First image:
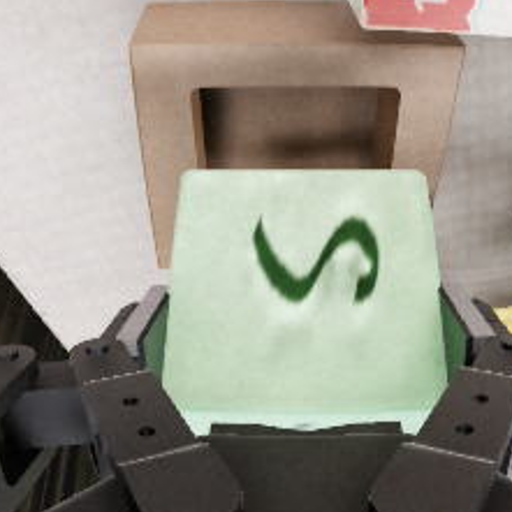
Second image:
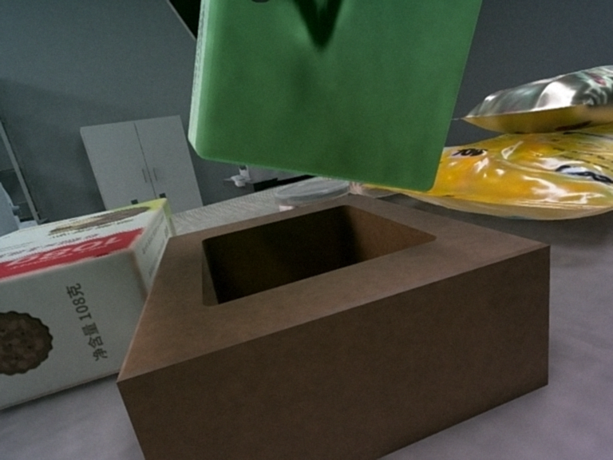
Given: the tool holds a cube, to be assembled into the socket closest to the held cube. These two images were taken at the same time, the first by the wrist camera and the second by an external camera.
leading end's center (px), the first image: [304, 225]
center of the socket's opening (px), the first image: [296, 171]
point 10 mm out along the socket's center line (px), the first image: [298, 187]
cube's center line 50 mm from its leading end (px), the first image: [305, 371]
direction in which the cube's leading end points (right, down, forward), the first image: [0.01, -0.83, 0.56]
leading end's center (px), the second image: [293, 165]
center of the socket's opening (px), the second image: [298, 239]
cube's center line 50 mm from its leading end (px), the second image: [319, 8]
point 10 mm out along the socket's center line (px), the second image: [293, 212]
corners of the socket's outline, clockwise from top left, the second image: [201, 238], [346, 204], [445, 239], [202, 308]
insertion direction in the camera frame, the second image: [0.17, 0.95, 0.26]
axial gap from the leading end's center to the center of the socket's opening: 26.7 mm
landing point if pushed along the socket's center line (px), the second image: [305, 236]
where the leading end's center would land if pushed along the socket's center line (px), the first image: [298, 178]

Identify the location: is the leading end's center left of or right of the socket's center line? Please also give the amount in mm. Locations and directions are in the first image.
right, 0.3 mm

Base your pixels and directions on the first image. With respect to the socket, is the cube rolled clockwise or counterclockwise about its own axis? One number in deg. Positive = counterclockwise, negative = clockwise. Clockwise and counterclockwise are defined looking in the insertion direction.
3

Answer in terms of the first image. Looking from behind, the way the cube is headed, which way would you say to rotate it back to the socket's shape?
Clockwise.

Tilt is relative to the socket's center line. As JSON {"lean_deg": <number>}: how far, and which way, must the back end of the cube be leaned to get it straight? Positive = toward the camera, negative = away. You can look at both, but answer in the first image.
{"lean_deg": 19}

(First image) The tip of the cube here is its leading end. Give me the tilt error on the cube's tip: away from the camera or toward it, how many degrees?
Toward the camera, 19°

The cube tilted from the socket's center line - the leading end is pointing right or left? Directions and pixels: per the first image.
right

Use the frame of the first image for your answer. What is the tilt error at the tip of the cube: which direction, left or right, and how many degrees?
Right, 6°

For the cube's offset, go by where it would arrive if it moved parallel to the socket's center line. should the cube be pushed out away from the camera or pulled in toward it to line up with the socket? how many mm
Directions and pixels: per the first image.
pulled in toward the camera, 3.2 mm
